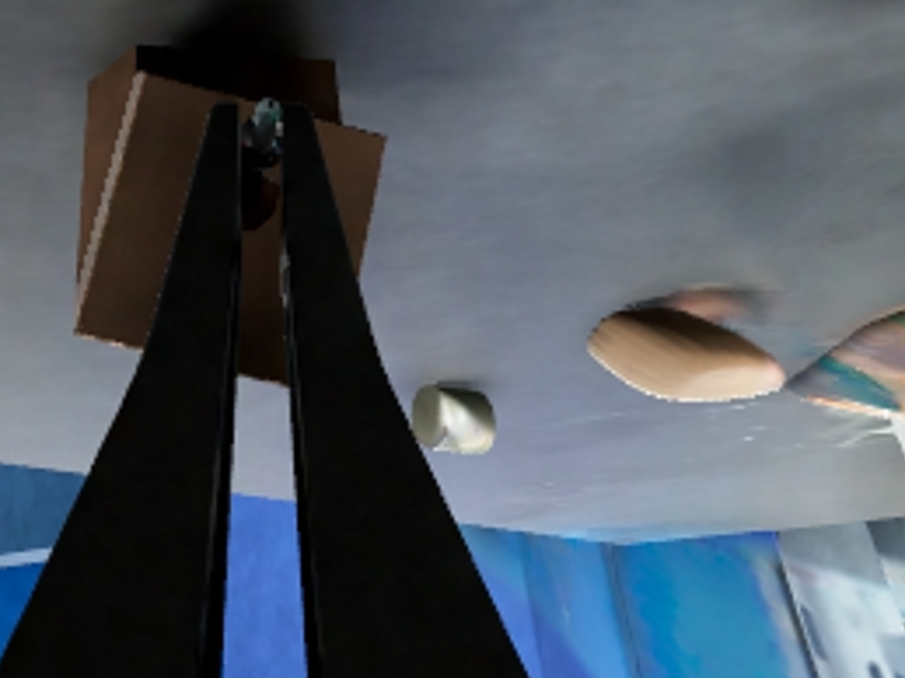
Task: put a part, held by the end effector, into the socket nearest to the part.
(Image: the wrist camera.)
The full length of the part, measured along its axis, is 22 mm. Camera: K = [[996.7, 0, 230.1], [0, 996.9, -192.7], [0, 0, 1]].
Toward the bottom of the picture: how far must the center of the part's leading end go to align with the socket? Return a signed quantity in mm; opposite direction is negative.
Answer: 6.2

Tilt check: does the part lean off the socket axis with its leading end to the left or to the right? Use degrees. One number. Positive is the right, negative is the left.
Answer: 7

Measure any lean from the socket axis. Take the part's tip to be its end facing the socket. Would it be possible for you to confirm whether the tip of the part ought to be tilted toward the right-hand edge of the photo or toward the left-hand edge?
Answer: It ought to be tilted toward the left-hand edge.

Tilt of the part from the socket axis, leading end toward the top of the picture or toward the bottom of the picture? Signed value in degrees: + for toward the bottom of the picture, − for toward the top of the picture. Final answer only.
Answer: 13

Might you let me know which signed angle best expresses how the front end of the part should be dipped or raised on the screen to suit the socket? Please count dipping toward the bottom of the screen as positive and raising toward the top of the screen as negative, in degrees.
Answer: -13°
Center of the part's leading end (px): (260,145)
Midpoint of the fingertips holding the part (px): (260,120)
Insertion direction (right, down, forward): [-0.14, 0.26, 0.96]
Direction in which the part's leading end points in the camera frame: [-0.02, 0.47, 0.88]

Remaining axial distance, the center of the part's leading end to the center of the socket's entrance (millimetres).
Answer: Unclear when looking along the axis: probably 4 to 20 mm. A side view would help.
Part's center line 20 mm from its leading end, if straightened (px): (290,156)
